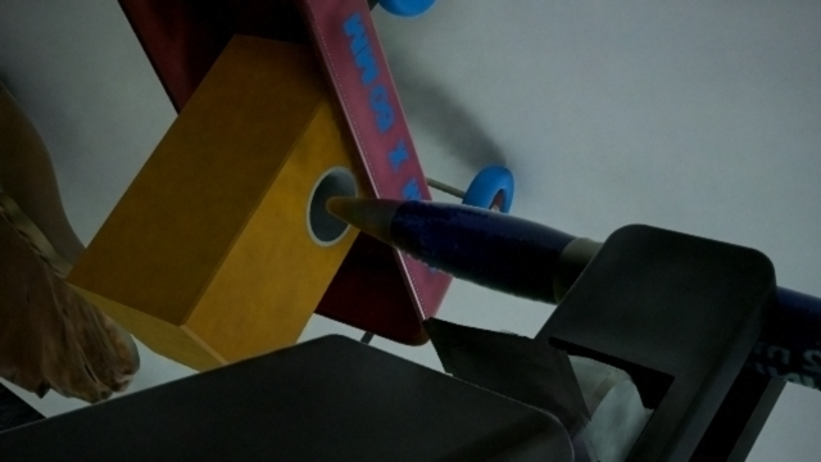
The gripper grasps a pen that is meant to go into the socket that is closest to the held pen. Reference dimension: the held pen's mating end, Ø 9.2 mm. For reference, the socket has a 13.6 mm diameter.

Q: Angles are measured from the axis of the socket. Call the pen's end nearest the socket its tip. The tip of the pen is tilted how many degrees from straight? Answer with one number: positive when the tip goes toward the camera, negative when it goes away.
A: -9°
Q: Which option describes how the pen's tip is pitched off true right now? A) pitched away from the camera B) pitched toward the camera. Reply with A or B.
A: A
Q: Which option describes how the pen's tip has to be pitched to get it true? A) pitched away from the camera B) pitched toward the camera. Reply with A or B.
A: B
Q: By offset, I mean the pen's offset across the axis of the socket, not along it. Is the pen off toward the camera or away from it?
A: toward
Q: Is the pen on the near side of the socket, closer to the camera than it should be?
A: Yes
